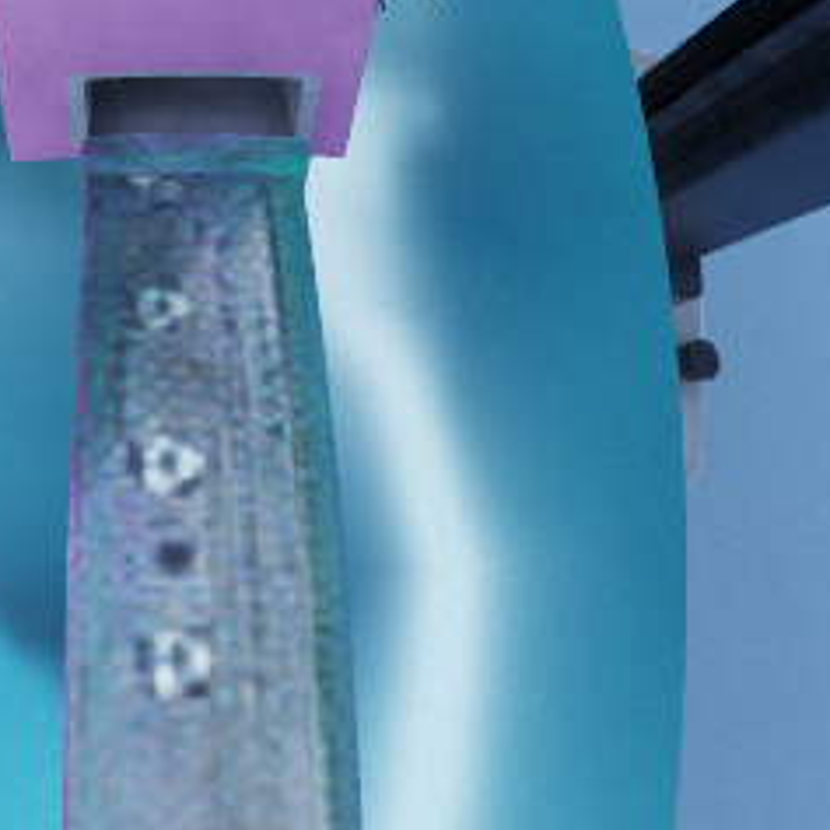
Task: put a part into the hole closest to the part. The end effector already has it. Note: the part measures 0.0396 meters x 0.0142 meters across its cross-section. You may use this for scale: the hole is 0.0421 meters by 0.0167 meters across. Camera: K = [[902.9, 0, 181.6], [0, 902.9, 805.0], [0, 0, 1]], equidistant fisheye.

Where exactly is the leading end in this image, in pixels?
(195, 160)
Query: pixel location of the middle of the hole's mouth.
(193, 107)
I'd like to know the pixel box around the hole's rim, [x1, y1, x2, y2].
[83, 79, 304, 140]
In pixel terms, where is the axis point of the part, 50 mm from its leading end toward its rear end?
(202, 363)
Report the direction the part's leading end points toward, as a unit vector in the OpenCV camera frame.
[-0.01, -0.99, 0.16]
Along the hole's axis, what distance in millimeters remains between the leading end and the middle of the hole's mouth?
21.1 mm
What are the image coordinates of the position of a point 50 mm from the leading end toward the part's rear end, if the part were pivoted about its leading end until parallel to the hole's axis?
(209, 364)
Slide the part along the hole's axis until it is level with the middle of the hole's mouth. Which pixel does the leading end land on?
(190, 97)
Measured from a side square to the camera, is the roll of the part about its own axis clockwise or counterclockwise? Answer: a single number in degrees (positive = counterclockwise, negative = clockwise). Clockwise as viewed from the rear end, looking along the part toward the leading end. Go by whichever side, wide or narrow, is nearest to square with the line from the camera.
-2.7
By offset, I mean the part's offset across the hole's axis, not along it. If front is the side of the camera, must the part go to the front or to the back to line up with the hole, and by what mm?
To the back, 2.8 mm.
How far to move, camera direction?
2.8 mm away from the camera.
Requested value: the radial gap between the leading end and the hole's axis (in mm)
2.9 mm
